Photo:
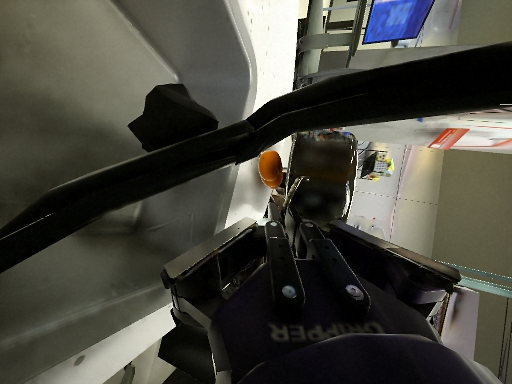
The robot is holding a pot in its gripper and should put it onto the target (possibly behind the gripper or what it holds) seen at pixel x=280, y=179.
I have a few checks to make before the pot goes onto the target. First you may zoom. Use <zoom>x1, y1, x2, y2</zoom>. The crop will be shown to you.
<zoom>180, 70, 370, 260</zoom>
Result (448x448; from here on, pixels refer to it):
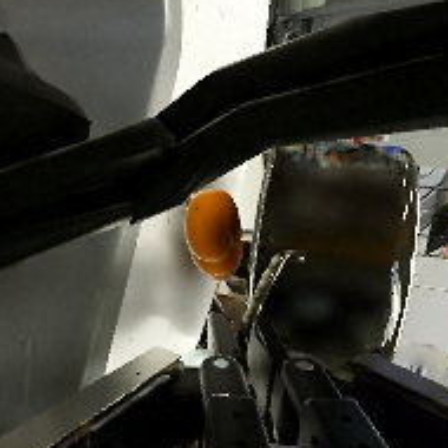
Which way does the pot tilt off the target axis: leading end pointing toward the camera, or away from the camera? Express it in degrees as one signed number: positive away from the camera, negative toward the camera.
1
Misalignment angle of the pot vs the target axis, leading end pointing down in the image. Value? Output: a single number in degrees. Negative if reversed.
3
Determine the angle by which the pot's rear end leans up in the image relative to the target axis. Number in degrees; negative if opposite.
3
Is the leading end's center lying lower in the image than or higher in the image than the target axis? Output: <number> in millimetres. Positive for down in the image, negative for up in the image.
-2
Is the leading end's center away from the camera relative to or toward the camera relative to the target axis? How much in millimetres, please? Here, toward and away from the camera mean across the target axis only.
Unclear from this view: probably between 4 mm toward and 24 mm away. I'd look again from closer, or from another side.
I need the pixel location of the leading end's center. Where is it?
(270, 259)
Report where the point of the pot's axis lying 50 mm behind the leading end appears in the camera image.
(371, 270)
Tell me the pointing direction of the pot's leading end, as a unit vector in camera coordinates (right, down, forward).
[-0.94, -0.13, 0.32]
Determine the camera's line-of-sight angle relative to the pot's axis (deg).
83 degrees
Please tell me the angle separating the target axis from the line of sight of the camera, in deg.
79 degrees
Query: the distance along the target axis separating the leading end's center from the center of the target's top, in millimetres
17 mm
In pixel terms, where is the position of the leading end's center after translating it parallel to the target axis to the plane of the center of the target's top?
(239, 254)
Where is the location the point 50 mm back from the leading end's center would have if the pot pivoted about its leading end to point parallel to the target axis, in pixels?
(370, 275)
